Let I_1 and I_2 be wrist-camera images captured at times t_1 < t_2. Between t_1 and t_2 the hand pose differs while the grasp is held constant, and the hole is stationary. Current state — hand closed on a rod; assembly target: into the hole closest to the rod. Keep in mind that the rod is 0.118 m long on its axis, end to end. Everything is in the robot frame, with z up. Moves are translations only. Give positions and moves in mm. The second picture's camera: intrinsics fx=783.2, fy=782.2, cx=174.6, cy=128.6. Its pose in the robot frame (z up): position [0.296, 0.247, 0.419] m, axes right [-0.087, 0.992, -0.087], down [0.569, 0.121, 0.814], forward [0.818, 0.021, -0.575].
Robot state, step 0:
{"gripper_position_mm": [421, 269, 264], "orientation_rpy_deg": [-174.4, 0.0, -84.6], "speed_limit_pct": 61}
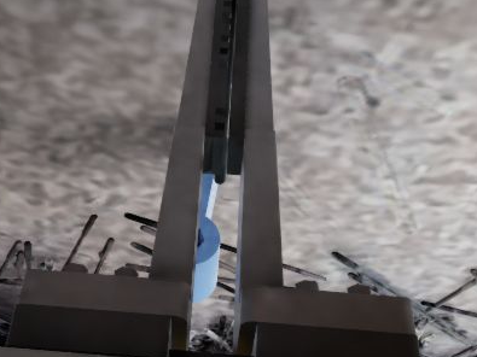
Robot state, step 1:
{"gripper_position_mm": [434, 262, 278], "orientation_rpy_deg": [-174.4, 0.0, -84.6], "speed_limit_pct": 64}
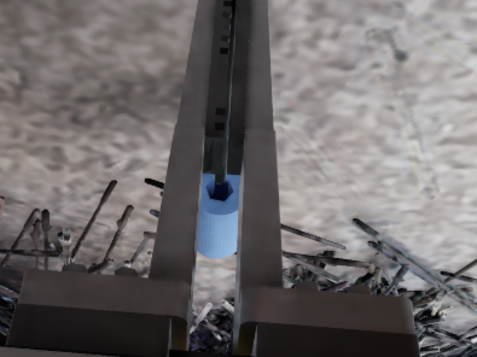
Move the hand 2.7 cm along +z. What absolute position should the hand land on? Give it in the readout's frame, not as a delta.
[434, 262, 305]
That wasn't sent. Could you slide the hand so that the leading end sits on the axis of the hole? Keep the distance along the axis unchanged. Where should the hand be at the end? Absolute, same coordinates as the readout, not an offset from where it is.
[434, 262, 274]
